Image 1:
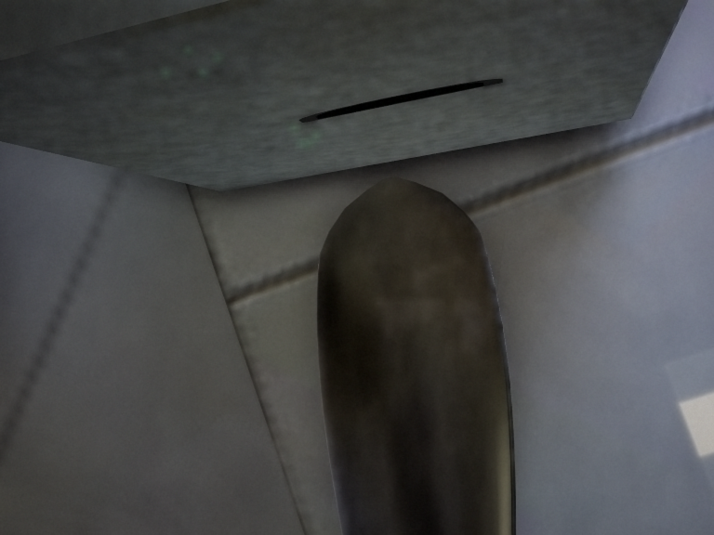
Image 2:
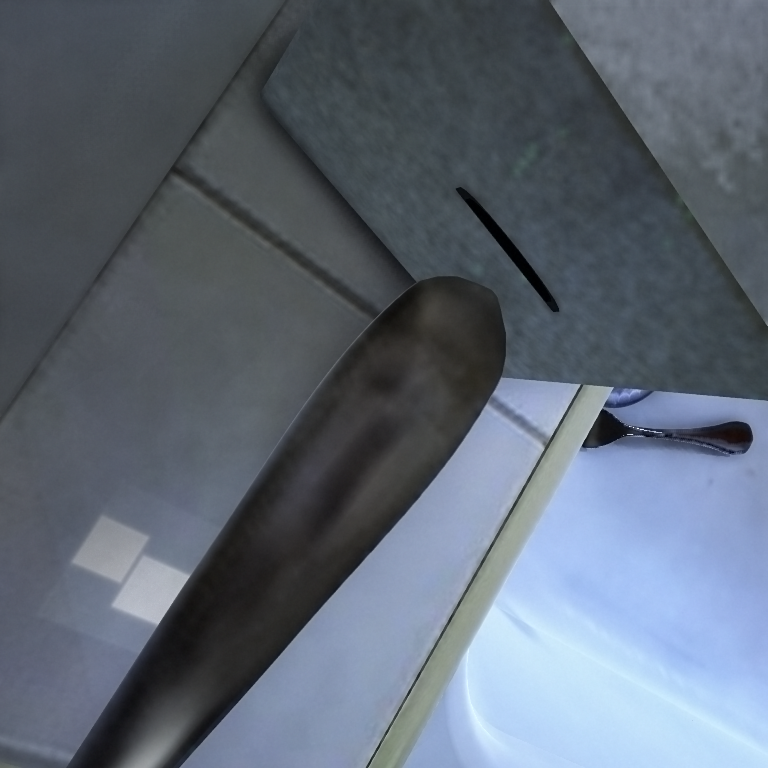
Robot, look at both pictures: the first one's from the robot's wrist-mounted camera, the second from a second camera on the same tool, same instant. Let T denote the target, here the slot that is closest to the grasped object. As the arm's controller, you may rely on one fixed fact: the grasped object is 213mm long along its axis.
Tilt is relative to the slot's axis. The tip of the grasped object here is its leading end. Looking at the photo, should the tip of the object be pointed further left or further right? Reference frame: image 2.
It should be pointed further right.
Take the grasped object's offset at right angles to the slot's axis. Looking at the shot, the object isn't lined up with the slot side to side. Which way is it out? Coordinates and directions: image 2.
Right
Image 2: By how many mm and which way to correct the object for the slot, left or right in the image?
1.9 mm left
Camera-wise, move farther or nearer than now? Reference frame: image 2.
Farther
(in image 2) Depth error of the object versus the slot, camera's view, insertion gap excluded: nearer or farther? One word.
nearer
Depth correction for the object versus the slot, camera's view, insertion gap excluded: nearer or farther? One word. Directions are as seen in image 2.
farther
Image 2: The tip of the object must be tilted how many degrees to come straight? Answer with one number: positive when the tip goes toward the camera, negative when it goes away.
+7°
